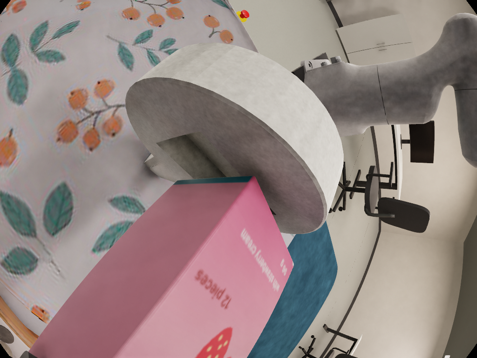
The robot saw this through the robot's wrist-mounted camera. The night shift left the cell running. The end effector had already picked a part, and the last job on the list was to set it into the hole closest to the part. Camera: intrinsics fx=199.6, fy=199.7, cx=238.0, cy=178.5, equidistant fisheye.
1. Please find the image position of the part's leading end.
(236, 222)

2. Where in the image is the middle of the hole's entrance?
(211, 177)

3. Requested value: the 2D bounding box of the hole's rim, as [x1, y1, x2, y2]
[155, 129, 276, 215]

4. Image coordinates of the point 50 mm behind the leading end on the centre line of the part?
(167, 317)

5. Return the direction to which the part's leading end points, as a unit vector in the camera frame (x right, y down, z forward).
[0.49, -0.59, 0.64]

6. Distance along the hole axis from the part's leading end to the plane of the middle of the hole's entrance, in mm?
12.8 mm

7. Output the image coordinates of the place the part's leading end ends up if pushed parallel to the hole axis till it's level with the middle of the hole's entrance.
(249, 199)

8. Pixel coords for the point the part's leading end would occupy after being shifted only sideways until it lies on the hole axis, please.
(197, 199)

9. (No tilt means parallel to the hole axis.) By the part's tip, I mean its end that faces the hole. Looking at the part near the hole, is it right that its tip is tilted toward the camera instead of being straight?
No

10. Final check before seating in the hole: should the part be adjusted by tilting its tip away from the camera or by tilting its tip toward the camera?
It should be adjusted by tilting its tip 19° toward the camera.

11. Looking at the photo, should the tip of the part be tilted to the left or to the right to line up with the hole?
To the left.

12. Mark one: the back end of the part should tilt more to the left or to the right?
right

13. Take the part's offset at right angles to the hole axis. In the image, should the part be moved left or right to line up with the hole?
Left

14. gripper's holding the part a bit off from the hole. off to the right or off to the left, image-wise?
to the right
